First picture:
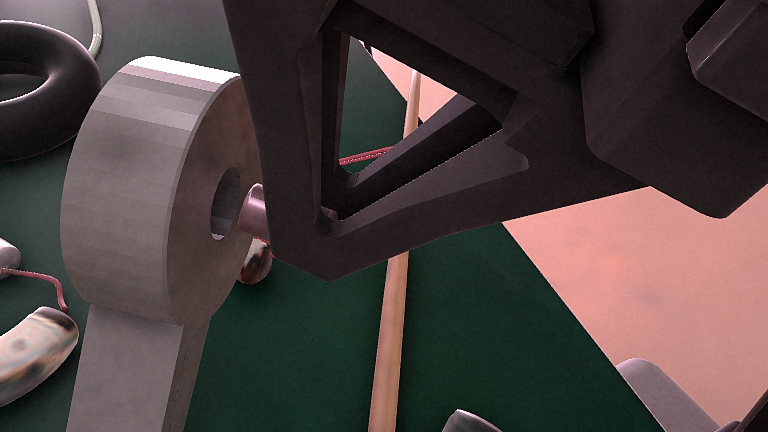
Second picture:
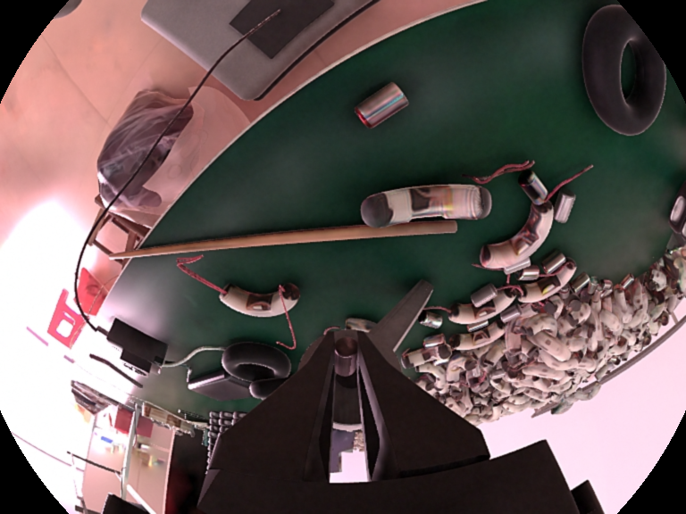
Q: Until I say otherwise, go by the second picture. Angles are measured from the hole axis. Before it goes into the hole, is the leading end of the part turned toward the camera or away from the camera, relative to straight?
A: toward

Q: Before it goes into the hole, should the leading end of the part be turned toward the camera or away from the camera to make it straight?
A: away

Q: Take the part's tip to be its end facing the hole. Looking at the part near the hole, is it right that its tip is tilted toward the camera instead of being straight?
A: Yes

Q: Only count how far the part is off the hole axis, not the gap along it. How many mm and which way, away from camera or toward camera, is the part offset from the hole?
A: 1.9 mm away from the camera.

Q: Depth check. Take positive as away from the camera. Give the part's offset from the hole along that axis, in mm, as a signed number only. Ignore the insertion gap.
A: +1.9

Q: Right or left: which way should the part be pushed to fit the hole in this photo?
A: It should be pushed to the right.
